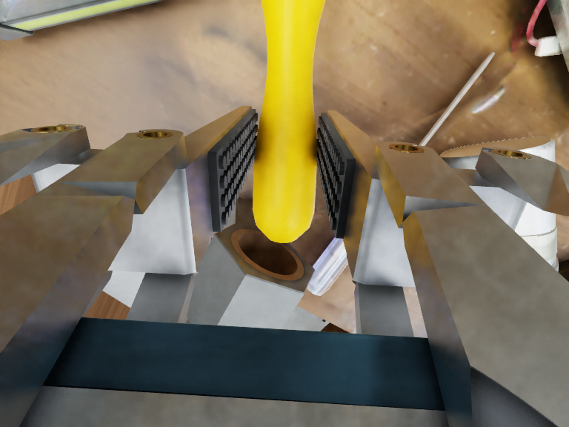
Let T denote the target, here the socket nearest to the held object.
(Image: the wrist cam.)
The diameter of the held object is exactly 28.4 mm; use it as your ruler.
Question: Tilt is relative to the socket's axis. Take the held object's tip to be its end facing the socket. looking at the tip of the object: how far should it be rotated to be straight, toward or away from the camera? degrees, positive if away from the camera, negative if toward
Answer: -6°
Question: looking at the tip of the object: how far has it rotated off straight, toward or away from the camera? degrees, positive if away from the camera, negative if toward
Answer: +6°
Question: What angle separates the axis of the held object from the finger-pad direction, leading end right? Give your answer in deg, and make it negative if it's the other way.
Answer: 1
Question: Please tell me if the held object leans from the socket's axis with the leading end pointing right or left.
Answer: Right
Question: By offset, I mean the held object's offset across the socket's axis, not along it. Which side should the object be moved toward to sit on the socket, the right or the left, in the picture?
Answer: left
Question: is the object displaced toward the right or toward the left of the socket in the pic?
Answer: toward the right
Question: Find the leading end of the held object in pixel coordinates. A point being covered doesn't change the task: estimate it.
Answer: (282, 236)
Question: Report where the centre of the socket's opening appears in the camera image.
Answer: (268, 252)
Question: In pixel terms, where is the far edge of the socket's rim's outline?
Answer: (275, 241)
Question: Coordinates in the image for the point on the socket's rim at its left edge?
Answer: (240, 235)
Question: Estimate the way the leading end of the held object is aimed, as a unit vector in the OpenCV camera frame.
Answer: [-0.03, 0.93, 0.36]
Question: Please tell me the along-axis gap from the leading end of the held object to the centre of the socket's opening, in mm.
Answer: 10.6 mm
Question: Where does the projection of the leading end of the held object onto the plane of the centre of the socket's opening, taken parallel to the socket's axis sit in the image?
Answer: (272, 254)
